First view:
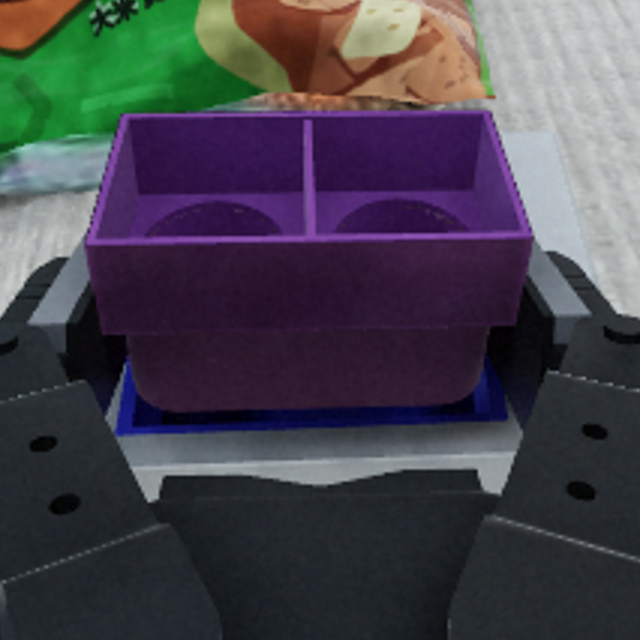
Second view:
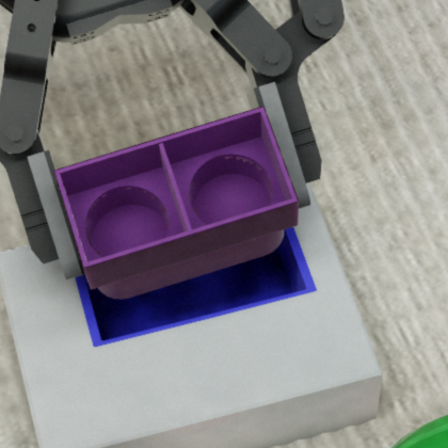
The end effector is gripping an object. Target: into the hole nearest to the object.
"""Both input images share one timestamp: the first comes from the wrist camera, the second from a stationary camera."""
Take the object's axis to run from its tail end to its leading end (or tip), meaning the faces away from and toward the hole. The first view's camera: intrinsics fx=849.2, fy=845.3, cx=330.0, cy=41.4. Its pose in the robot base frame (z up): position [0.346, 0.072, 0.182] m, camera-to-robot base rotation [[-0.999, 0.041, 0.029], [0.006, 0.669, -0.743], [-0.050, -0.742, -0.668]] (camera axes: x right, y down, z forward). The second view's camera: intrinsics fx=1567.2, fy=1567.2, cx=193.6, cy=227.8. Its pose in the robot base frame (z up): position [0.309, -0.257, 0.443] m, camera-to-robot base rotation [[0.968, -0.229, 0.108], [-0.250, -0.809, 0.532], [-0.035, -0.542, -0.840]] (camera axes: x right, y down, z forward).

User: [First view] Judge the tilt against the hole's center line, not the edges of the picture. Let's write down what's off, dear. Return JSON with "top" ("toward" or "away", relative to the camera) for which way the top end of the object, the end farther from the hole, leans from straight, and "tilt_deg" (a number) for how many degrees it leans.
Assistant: {"top": "away", "tilt_deg": 10.3}
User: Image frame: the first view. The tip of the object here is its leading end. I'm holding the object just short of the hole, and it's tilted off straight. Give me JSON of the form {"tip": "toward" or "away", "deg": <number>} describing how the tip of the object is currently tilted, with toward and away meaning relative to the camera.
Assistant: {"tip": "toward", "deg": 10.3}
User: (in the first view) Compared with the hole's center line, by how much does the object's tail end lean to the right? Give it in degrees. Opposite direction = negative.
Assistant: 5.3
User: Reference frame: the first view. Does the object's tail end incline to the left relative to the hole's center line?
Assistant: no
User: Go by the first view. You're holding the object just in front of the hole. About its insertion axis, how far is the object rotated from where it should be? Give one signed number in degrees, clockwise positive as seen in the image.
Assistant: -1.7°
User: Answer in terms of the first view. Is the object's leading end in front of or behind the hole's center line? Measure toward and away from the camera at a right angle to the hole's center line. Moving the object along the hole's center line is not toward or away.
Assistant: in front
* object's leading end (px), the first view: [308, 339]
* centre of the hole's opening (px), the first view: [310, 335]
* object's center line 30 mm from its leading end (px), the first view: [309, 213]
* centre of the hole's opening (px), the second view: [191, 270]
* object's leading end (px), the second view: [183, 235]
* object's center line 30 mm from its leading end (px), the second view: [177, 198]
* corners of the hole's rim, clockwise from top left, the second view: [77, 252], [275, 203], [306, 289], [101, 341]
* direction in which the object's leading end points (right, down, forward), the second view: [0.05, 0.36, 0.93]
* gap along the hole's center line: 10.4 mm
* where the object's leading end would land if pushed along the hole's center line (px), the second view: [184, 253]
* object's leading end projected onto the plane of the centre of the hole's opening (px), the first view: [311, 367]
